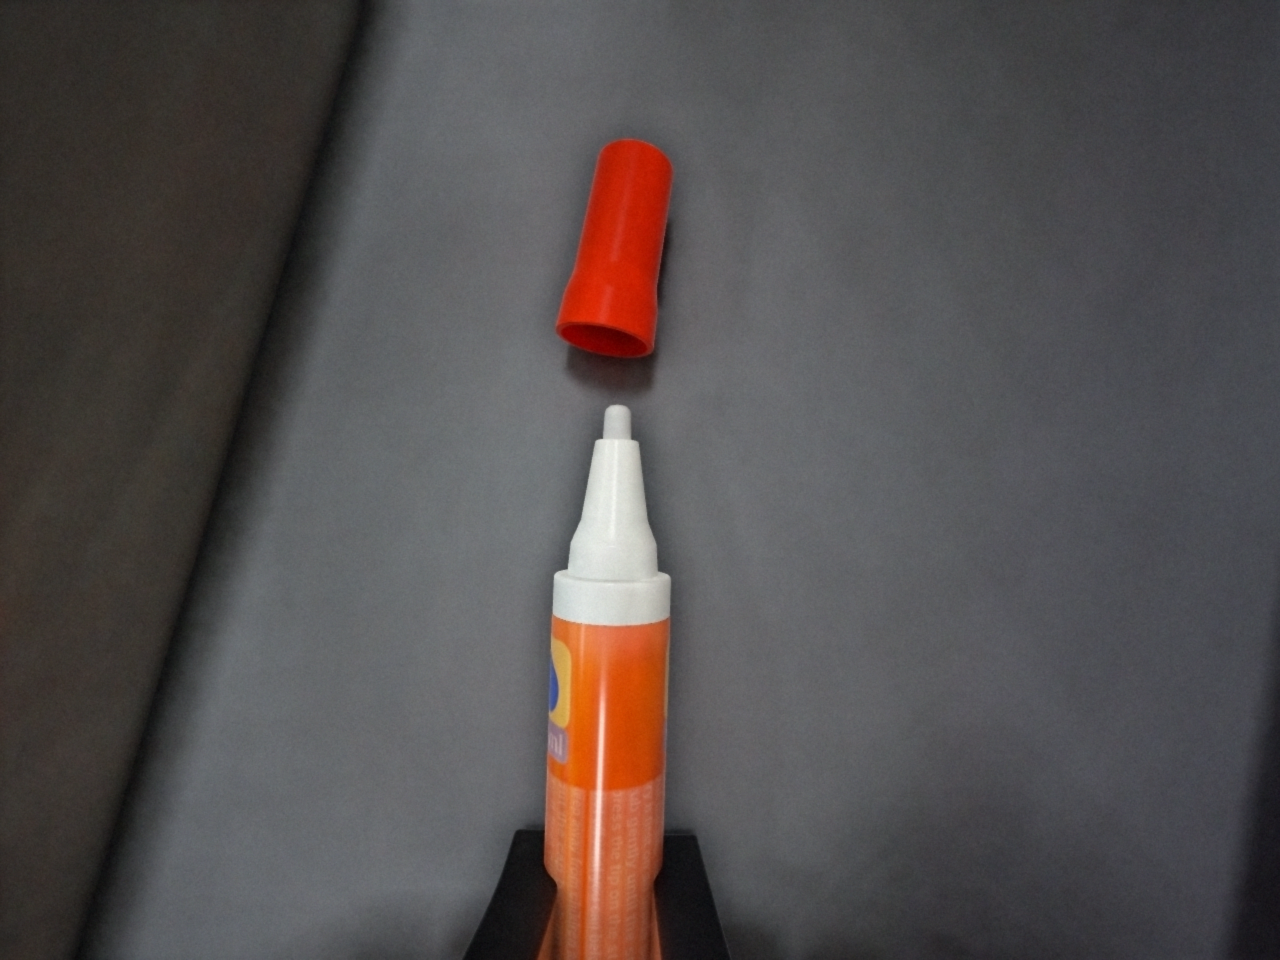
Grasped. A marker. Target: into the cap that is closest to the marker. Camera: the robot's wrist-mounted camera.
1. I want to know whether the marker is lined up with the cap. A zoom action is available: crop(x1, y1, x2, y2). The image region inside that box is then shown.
crop(430, 250, 860, 680)
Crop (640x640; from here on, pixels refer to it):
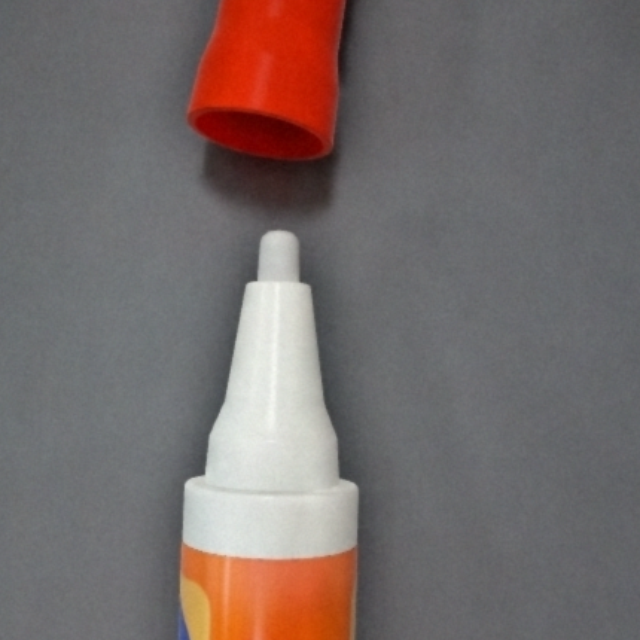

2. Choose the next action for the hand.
Swing the marker's tail end 8° left, pivoting on its leading end. Move the marker 4 mm left and 3 mm farther from the camera. Then push it straight in.
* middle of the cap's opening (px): (259, 135)
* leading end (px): (280, 231)
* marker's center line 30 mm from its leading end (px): (269, 554)
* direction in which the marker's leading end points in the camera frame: [0.03, -1.00, 0.05]
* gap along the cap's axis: 9 mm
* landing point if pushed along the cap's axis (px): (297, 134)
